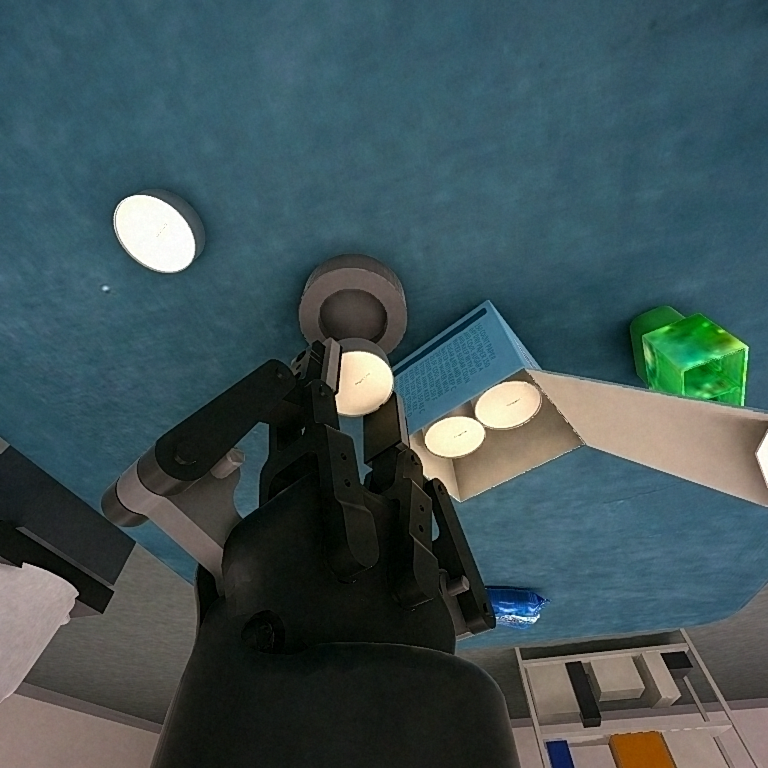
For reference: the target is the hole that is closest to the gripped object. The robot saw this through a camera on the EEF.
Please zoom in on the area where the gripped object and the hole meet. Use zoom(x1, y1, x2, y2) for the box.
zoom(240, 250, 430, 440)
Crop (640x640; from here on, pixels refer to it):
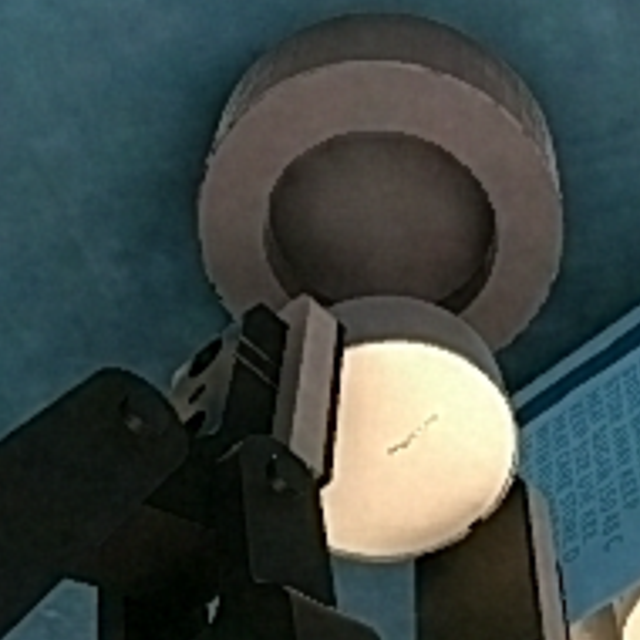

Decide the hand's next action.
Tilt the gripped object's rear end 7° left and 8° away from the camera, pivoting on its leading end. Shift the gripped object 2.3 mm left and 11.3 mm towards the camera. Then push it straight in.
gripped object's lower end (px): (381, 406)
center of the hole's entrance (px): (380, 240)
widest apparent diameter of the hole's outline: 236 px
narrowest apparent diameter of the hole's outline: 207 px
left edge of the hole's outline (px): (262, 229)
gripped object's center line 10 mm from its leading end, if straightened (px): (378, 446)
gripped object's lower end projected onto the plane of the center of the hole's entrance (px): (389, 298)
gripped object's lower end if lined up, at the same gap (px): (371, 344)
